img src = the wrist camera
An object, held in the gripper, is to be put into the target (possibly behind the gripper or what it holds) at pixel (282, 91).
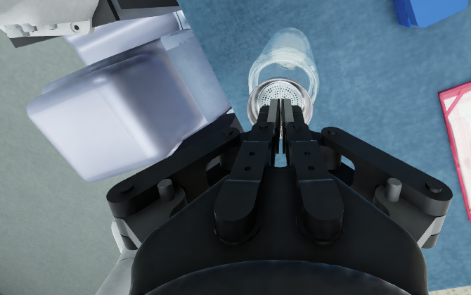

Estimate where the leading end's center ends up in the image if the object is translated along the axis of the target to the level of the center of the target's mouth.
(280, 97)

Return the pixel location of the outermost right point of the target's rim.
(312, 96)

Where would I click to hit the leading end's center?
(280, 102)

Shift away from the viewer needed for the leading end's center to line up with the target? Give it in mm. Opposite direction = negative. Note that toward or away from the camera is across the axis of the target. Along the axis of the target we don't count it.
-6.1

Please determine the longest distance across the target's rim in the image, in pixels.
60

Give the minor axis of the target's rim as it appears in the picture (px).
56

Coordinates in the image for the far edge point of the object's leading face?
(276, 125)

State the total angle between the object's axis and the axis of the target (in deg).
4
